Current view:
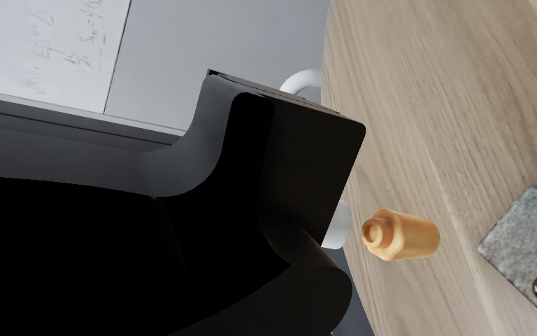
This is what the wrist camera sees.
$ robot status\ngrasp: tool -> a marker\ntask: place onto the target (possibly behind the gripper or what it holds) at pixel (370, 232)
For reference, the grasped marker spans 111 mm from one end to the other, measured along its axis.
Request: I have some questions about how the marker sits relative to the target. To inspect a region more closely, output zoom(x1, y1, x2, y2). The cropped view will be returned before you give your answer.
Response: zoom(300, 170, 400, 270)
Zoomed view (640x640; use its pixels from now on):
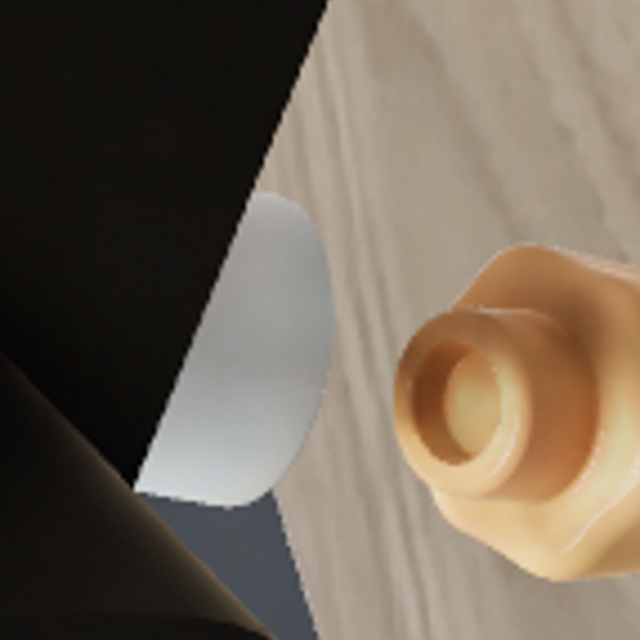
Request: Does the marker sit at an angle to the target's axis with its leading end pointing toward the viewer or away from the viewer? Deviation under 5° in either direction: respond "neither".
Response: Toward
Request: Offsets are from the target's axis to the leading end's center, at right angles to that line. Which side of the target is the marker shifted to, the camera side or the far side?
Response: The far side, 3.3 mm.
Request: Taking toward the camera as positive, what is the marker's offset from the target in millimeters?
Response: -3.3 mm
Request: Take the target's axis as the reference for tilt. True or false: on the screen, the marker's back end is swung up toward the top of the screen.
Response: True
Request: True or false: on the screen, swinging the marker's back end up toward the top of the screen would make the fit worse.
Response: True
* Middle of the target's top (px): [453, 401]
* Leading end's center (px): [249, 349]
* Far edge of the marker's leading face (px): [172, 346]
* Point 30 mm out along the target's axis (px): [24, 367]
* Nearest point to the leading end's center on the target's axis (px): [286, 388]
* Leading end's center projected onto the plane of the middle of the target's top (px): [414, 363]
